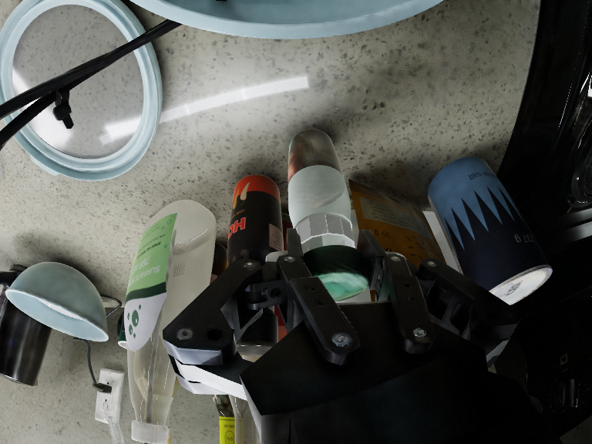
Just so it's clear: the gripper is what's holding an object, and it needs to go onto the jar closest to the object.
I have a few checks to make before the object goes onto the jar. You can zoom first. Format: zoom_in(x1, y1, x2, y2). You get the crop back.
zoom_in(270, 200, 390, 320)
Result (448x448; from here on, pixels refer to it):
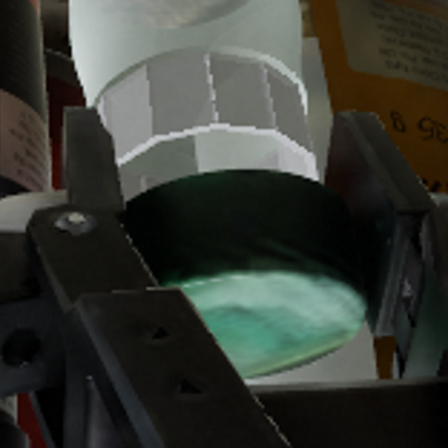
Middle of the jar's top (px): (207, 193)
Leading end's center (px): (226, 237)
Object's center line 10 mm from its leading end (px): (232, 293)
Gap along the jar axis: 4.9 mm
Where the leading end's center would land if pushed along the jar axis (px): (223, 212)
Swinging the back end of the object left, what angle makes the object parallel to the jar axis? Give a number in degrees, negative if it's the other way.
-1
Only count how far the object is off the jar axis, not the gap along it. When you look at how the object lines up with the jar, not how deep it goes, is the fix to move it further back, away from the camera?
No
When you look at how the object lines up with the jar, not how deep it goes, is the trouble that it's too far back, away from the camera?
Yes
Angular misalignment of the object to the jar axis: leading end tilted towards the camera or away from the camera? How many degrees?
1 degree towards
